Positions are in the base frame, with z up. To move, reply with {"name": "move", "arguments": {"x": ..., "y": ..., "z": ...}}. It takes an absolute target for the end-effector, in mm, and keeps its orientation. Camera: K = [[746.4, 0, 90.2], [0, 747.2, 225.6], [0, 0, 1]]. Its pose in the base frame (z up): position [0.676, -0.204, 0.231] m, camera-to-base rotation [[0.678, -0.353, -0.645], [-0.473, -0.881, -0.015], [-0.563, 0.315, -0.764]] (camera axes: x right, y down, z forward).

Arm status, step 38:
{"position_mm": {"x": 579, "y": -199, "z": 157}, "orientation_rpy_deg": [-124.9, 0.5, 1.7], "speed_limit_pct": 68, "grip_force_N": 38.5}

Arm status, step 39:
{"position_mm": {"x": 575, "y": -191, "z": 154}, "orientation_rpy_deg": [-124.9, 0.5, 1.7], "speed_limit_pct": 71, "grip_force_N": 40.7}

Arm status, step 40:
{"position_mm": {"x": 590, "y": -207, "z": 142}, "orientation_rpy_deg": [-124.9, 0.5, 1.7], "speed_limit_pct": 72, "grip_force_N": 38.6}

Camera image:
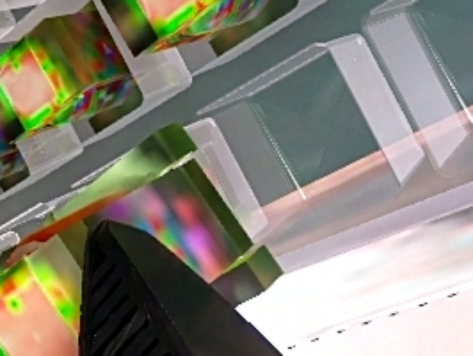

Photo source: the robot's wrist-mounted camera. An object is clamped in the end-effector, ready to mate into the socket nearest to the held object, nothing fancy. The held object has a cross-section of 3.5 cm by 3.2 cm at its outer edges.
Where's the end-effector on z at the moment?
142 mm
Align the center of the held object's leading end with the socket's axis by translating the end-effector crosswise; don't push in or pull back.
{"name": "move", "arguments": {"x": 599, "y": -205, "z": 142}}
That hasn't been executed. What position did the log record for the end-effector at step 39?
{"x": 575, "y": -191, "z": 154}
